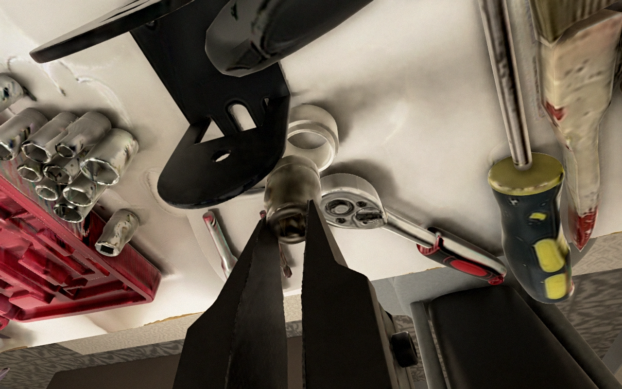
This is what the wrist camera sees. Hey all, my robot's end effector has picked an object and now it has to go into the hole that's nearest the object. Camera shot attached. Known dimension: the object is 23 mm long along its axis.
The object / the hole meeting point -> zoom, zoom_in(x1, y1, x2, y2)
zoom_in(200, 60, 400, 260)
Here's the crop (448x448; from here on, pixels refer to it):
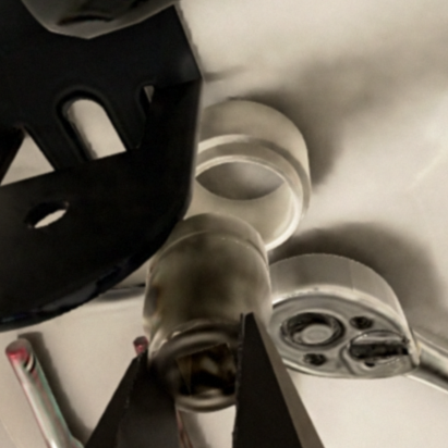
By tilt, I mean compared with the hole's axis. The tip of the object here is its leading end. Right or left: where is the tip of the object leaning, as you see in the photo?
left
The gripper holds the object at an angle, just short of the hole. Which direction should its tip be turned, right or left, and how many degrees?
Right, 4 degrees
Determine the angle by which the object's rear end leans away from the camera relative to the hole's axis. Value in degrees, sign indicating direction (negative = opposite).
0
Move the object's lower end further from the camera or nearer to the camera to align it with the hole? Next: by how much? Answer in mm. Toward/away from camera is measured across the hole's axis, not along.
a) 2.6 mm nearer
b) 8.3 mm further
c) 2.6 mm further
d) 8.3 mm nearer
b
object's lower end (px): [208, 265]
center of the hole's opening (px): [239, 207]
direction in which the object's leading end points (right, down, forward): [-0.07, -0.67, 0.74]
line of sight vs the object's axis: 39°
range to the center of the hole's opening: 13.2 cm
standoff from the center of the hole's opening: 27.6 mm
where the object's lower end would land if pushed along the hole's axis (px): [215, 168]
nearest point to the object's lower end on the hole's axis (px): [237, 306]
